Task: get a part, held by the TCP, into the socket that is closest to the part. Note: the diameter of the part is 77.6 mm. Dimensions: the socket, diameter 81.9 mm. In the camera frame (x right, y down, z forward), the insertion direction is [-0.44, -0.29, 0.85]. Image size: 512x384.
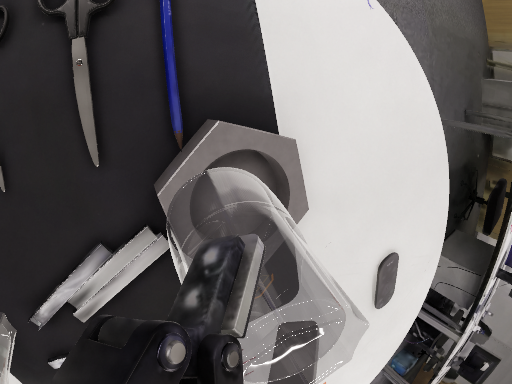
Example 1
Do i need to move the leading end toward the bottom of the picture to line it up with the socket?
No

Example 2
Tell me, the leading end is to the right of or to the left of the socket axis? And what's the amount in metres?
0.0206 m left

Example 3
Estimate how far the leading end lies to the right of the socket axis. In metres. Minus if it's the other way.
-0.0206

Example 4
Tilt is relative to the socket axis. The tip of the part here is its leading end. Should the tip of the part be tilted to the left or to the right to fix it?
The tip should be tilted to the left.

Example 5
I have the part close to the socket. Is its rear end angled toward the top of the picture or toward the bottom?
Bottom

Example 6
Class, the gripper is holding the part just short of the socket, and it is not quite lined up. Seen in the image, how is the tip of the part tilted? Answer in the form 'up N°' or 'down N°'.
up 3°
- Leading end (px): (222, 220)
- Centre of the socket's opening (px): (243, 203)
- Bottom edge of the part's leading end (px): (224, 265)
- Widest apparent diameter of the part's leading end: 110 px
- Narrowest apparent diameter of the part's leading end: 96 px
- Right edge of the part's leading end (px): (273, 213)
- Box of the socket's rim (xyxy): [190, 149, 289, 252]
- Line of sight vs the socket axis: 31 deg
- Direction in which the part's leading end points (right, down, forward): [-0.33, -0.35, 0.88]
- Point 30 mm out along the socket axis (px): (261, 218)
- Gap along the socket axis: 0.0096 m
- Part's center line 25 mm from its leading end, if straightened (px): (235, 236)
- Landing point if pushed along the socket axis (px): (217, 215)
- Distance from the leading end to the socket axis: 0.0214 m
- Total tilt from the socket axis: 7 deg
